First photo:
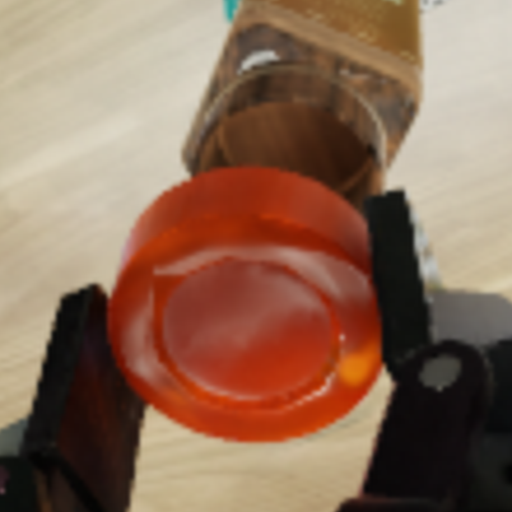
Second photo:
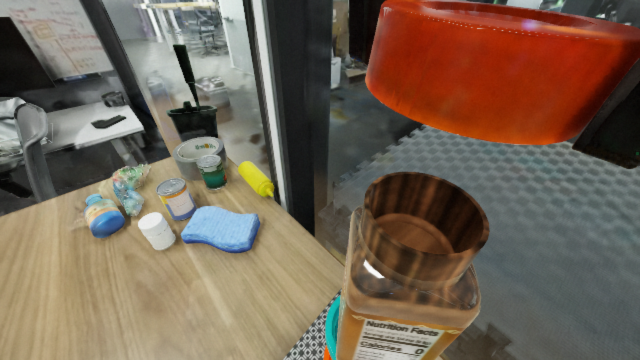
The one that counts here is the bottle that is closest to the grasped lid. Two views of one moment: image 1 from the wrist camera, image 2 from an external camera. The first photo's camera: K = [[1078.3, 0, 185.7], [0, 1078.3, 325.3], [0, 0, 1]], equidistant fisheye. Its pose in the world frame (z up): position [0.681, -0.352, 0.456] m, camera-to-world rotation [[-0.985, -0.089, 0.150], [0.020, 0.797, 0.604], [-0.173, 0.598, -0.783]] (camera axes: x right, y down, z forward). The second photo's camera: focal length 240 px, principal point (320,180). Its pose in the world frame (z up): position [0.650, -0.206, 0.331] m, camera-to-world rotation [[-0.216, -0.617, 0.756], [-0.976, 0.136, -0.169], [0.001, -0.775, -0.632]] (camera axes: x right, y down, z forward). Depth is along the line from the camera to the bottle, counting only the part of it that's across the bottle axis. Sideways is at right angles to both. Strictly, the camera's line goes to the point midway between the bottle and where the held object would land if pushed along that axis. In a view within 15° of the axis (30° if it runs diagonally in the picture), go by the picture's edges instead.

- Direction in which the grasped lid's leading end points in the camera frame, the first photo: [0.12, -0.56, 0.82]
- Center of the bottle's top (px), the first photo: (287,181)
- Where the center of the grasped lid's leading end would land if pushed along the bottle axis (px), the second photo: (420,202)
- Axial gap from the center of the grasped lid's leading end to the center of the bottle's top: 35.6 mm
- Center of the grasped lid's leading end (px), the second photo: (461,91)
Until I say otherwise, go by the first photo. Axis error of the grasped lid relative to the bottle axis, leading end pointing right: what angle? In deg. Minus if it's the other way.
-3
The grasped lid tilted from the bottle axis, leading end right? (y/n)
No
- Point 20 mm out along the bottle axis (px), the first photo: (277,237)
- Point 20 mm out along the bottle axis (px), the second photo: (444,154)
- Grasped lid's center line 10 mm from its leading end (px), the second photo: (483,42)
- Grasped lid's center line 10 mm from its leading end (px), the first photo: (249,320)
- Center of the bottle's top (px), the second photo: (423,207)
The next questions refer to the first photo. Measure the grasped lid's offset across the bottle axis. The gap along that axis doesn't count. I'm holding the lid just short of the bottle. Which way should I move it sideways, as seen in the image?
Right.
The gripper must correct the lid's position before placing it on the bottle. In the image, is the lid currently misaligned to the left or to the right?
To the left
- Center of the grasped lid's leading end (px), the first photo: (253,286)
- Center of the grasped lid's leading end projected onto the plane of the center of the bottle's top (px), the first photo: (276,180)
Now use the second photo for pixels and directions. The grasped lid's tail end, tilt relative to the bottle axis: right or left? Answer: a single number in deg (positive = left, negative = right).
-4
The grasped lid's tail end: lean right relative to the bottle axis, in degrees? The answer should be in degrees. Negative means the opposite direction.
4
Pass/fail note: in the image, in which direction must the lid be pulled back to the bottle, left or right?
Right
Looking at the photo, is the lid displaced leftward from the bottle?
Yes
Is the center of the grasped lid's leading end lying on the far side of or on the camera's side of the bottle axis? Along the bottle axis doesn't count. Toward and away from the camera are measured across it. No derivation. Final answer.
Far side
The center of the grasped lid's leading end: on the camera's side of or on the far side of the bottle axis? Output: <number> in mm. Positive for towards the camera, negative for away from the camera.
-1.6
